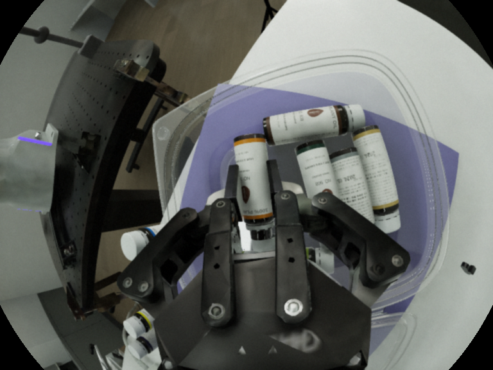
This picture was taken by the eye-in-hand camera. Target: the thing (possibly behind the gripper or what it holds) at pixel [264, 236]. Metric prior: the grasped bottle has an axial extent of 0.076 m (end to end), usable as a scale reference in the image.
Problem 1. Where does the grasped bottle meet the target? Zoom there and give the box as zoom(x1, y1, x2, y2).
zoom(190, 160, 300, 270)
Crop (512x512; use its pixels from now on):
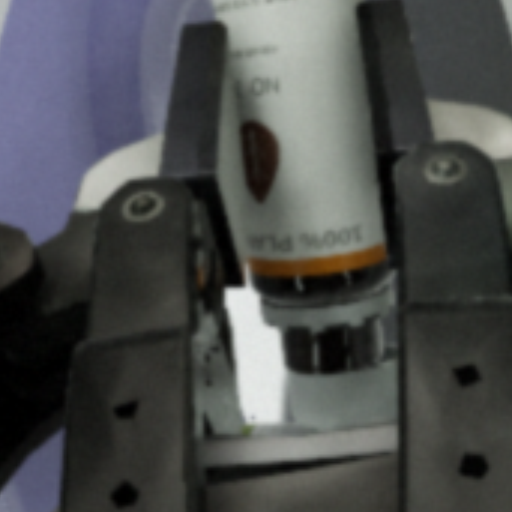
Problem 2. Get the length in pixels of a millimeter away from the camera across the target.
1.3
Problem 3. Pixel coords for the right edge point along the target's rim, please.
(401, 351)
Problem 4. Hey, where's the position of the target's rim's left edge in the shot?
(296, 362)
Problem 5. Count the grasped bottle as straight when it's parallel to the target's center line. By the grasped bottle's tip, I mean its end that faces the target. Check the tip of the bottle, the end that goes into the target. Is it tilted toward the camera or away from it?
Away from it
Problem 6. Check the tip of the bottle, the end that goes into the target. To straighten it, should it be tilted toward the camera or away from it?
Toward the camera
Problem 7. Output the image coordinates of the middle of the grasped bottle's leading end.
(333, 359)
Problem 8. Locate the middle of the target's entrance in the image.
(348, 357)
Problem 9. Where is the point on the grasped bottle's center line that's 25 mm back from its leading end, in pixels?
(315, 209)
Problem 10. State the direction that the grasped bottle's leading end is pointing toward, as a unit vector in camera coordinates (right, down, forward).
[0.13, 0.99, 0.03]
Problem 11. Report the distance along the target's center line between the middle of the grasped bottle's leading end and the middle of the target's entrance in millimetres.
1.3 mm
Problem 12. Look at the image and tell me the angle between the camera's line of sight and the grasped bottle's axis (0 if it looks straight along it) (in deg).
72
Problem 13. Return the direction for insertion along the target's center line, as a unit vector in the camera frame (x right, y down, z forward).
[0.11, 0.99, -0.06]
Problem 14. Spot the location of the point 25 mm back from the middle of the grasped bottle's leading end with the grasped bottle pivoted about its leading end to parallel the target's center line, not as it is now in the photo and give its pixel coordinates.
(316, 208)
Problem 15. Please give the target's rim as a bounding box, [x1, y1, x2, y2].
[297, 345, 401, 370]
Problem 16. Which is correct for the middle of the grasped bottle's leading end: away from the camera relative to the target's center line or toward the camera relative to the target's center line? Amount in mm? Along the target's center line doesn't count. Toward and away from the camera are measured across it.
Can't tell exactly from this view: probably between 8.0 mm toward and 3.0 mm away. A closer look or another angle would help.
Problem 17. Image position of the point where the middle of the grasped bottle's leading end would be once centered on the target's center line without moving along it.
(348, 350)
